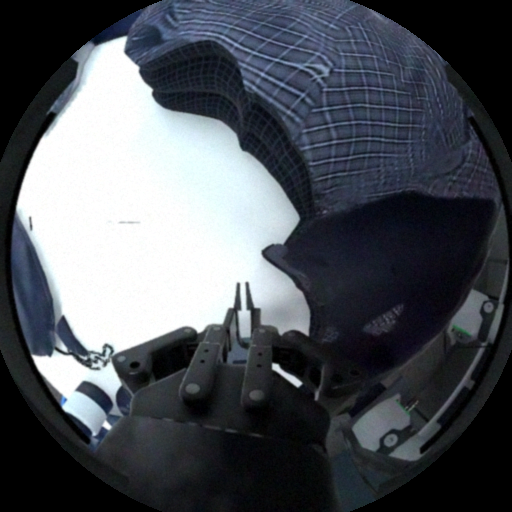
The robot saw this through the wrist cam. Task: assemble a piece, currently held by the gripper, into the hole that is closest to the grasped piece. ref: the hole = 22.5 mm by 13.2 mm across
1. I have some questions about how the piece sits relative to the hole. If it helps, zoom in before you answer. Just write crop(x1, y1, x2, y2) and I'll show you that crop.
crop(200, 270, 320, 390)
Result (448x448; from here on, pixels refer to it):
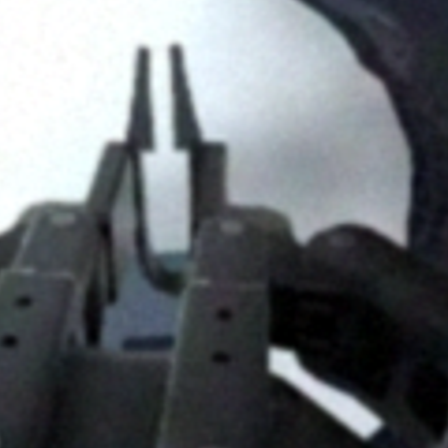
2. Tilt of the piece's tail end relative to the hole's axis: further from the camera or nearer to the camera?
Nearer
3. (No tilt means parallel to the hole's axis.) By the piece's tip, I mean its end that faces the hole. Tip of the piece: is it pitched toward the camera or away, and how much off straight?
Away, 15°
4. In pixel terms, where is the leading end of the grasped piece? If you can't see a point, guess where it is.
(173, 287)
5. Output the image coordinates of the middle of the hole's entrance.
(160, 349)
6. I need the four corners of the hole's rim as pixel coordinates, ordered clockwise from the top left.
(120, 337), (196, 333), (201, 360), (122, 366)
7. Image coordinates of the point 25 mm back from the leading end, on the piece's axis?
(169, 225)
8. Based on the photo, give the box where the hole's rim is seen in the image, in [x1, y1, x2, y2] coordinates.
[120, 333, 201, 366]
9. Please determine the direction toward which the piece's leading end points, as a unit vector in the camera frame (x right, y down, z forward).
[0.01, 0.92, 0.39]
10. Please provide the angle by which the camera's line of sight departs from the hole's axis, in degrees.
49
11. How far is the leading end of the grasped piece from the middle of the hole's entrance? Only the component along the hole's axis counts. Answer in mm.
25 mm
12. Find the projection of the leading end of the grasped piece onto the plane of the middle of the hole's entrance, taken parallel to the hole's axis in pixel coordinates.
(176, 355)
